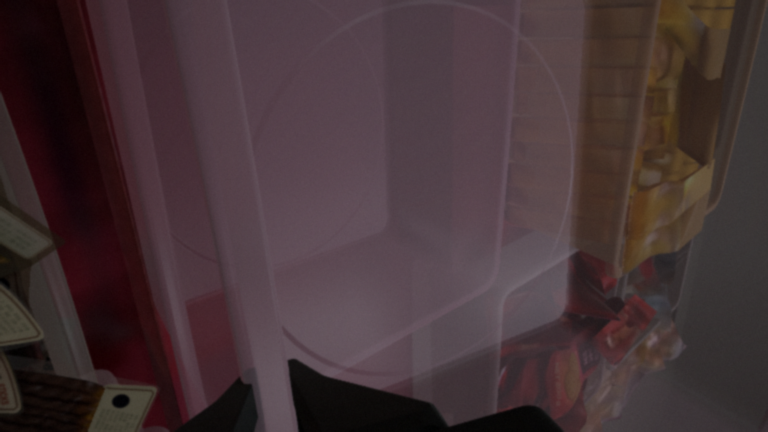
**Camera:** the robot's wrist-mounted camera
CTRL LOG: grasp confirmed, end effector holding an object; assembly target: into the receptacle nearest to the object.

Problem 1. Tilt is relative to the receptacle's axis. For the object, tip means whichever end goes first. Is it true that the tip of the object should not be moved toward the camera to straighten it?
No
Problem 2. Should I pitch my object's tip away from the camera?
No.
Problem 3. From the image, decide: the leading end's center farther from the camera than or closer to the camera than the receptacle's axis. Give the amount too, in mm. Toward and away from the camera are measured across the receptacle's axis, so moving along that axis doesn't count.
farther, 16.3 mm
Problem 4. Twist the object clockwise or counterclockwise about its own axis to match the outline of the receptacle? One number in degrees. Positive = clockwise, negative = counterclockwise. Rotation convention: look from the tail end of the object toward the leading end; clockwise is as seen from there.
1
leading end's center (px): x=435, y=204
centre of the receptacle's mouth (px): x=379, y=167
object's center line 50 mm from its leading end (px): x=483, y=226
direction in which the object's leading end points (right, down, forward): [-0.45, -0.26, 0.85]
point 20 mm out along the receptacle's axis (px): x=399, y=173
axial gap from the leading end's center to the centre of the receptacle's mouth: 43.5 mm
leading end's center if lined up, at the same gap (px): x=424, y=180
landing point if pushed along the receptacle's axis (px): x=390, y=190
